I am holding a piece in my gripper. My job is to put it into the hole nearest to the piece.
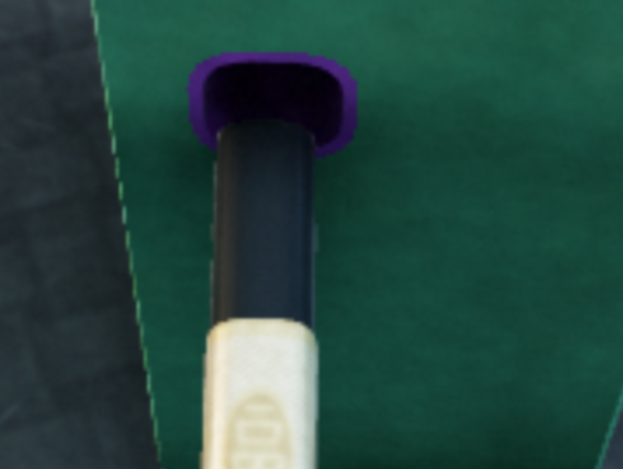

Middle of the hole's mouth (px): (272, 107)
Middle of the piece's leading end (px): (266, 145)
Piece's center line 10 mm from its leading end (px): (263, 260)
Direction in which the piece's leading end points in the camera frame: [0.00, -0.93, 0.37]
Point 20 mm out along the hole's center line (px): (264, 357)
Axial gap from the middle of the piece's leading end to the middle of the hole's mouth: 0.8 mm
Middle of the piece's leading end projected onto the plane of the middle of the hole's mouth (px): (266, 135)
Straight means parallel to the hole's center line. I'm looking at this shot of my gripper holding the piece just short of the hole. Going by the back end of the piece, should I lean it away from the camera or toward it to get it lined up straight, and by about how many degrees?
Away from the camera, 3°
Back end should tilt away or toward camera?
away
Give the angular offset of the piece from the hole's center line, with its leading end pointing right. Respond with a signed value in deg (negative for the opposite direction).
-1
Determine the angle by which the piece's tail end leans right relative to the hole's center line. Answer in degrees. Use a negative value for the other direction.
1
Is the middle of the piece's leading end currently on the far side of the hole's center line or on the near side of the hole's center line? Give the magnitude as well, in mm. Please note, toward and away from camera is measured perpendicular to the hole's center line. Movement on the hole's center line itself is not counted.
3.3 mm to the far side
